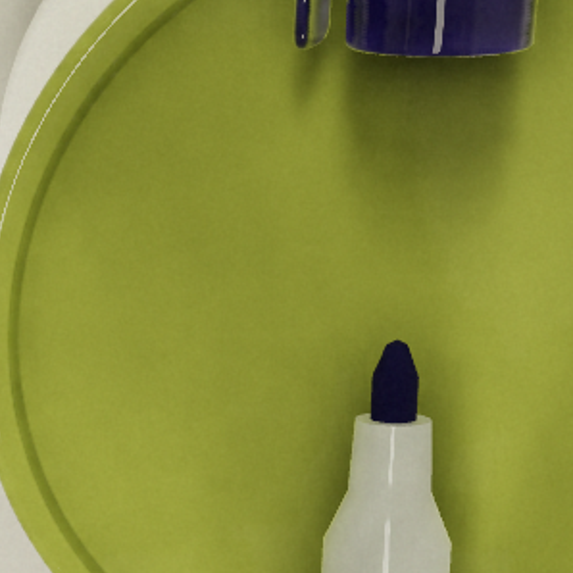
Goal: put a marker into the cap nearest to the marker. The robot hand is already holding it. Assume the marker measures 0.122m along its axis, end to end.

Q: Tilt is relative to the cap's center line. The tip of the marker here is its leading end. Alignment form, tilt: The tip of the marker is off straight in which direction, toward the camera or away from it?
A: The tip is off straight by 8° away from the camera.
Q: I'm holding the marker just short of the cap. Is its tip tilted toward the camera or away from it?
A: Away from the camera.
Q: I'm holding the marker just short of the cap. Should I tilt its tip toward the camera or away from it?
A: Toward the camera.
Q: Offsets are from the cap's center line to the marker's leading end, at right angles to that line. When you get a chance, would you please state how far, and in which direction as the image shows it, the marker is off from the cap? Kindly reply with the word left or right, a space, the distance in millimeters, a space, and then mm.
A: left 2.1 mm
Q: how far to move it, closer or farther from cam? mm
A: closer, 3.9 mm
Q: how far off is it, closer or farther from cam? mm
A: farther, 3.9 mm
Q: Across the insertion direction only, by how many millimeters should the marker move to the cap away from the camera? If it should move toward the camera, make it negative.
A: -3.9 mm
